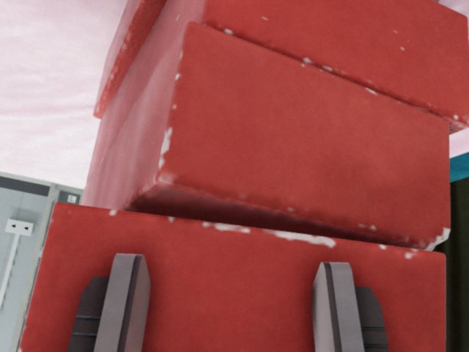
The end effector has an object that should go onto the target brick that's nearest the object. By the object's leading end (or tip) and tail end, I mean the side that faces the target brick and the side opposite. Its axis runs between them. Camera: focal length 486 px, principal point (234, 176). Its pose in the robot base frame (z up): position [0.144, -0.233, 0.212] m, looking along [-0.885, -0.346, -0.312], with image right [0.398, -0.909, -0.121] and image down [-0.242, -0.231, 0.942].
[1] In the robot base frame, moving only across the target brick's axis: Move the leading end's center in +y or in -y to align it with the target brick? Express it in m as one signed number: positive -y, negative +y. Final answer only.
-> -0.0196

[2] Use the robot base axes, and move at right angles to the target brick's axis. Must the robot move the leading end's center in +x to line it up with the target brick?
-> no

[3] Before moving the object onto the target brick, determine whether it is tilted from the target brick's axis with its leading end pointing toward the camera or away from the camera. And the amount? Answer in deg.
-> 1 deg toward

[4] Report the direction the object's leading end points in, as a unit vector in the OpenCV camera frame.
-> [0.13, -0.95, 0.29]

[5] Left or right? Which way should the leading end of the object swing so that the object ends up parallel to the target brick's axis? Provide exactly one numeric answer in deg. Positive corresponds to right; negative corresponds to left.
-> 0

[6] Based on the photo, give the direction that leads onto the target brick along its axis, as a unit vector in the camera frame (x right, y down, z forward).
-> [0.12, -0.94, 0.31]

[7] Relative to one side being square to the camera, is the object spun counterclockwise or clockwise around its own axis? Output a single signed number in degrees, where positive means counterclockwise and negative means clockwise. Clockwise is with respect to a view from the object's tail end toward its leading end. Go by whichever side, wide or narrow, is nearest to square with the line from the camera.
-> -1

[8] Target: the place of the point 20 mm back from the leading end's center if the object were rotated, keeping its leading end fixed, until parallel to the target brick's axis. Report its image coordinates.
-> (233, 308)

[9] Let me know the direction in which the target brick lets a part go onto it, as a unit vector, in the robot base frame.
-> [0.00, 0.00, -1.00]

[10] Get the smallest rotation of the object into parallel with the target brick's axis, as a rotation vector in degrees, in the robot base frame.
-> [0, 1, 0]

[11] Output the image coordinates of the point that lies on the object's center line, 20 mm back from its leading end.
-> (232, 308)

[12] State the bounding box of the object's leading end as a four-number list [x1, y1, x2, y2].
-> [49, 199, 453, 296]

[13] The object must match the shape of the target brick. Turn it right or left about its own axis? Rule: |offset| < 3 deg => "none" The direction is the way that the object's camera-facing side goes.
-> right

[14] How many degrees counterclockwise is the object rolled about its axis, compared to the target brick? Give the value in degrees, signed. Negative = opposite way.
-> 22

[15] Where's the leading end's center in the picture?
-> (237, 269)

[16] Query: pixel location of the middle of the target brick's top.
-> (199, 258)

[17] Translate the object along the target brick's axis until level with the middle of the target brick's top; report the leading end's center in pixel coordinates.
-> (238, 263)

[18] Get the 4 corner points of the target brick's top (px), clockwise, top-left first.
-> (68, 260), (153, 182), (462, 254), (214, 284)

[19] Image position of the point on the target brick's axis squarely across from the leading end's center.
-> (198, 264)
